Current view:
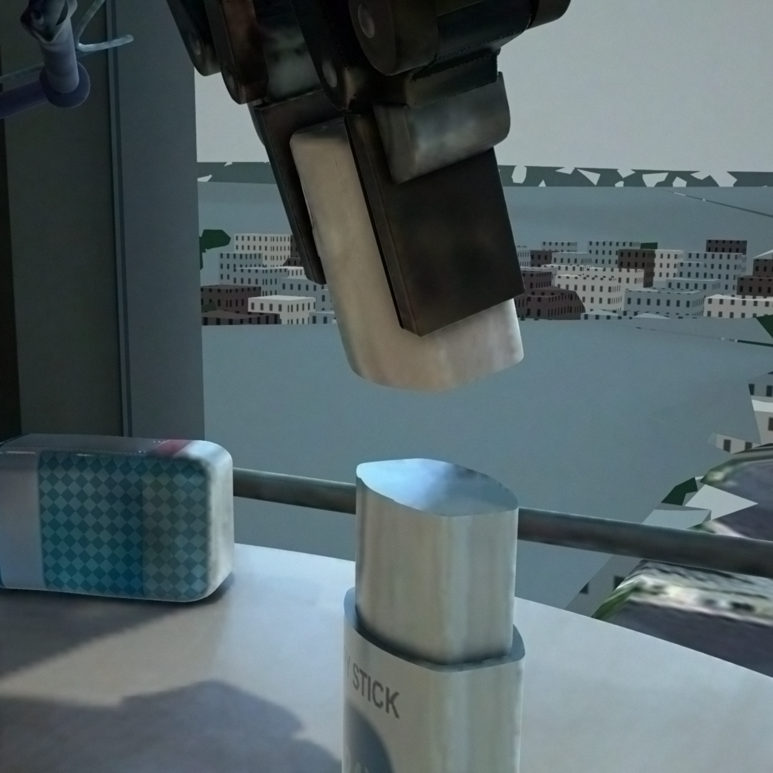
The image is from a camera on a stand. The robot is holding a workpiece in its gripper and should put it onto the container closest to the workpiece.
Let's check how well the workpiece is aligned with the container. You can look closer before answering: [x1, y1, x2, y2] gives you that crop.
[260, 300, 550, 590]
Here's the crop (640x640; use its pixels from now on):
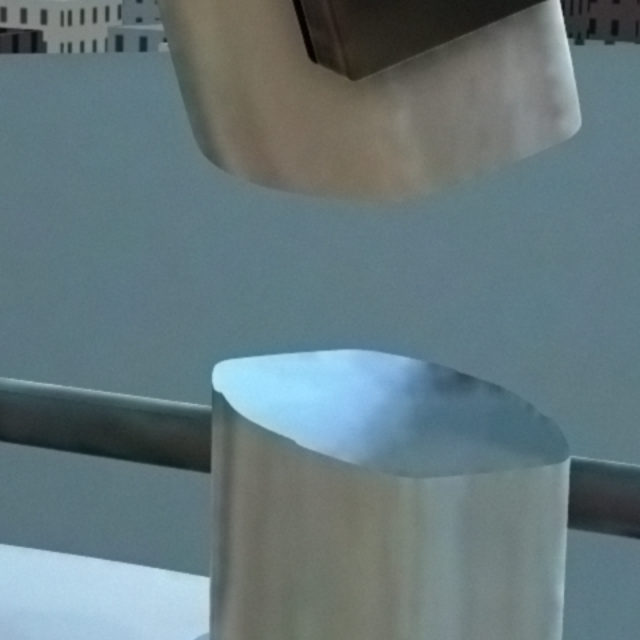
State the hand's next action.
Tilt the workpiece's back end 14° right and 13° away from the camera, pivoting on its lower end. Move the workpiece 1.1 mm right and 9.5 mm towards the camera. Then guide it straight on.
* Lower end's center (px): (376, 113)
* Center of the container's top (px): (380, 402)
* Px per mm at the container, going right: 11.7
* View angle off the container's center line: 75°
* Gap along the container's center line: 23.7 mm
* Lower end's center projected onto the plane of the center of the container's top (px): (369, 375)
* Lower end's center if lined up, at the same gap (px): (388, 128)
